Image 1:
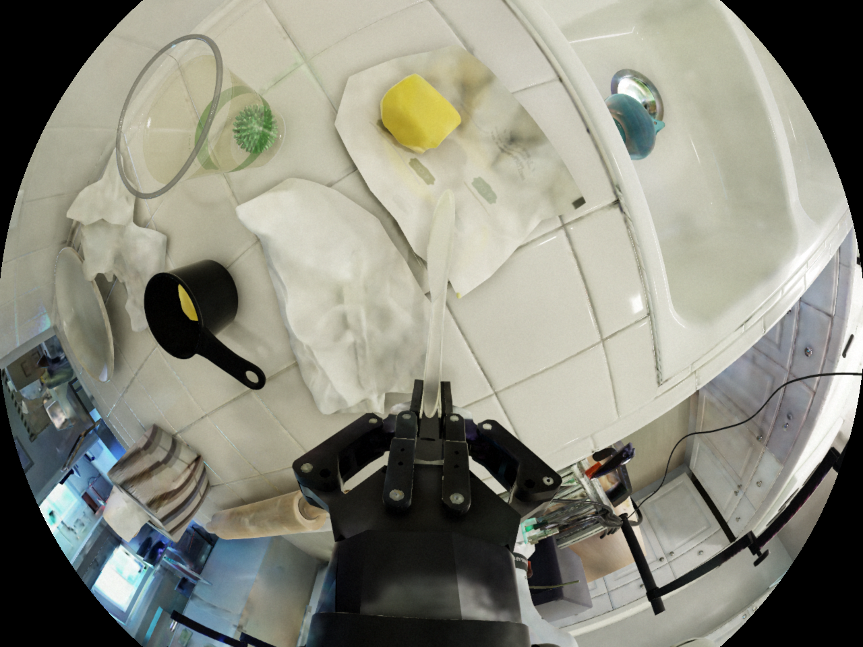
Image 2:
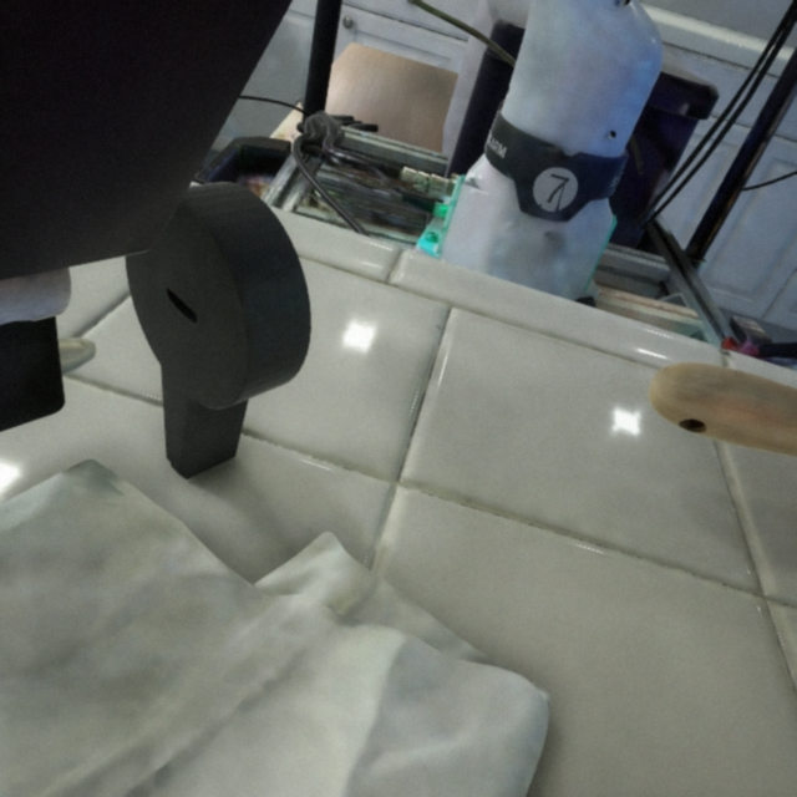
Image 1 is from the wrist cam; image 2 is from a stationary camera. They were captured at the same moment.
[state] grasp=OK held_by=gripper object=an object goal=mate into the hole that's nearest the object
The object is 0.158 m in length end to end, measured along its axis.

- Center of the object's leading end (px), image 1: [429, 417]
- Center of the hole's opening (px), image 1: [427, 439]
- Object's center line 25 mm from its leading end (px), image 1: [431, 389]
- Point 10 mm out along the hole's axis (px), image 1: [428, 429]
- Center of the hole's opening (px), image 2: [181, 306]
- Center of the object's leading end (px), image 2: [94, 346]
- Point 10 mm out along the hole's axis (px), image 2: [137, 317]
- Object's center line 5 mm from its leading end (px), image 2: [69, 353]
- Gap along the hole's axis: 0.019 m
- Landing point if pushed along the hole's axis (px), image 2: [181, 321]
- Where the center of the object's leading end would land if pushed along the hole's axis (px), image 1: [427, 435]

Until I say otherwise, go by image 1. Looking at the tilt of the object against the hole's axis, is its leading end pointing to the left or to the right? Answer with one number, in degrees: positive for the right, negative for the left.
-1

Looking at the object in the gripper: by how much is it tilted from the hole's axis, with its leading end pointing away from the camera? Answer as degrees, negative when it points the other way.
-1

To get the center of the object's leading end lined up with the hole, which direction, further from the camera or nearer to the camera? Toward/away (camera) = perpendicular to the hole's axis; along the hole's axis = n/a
Nearer

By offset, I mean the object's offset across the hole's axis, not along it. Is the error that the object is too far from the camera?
Yes
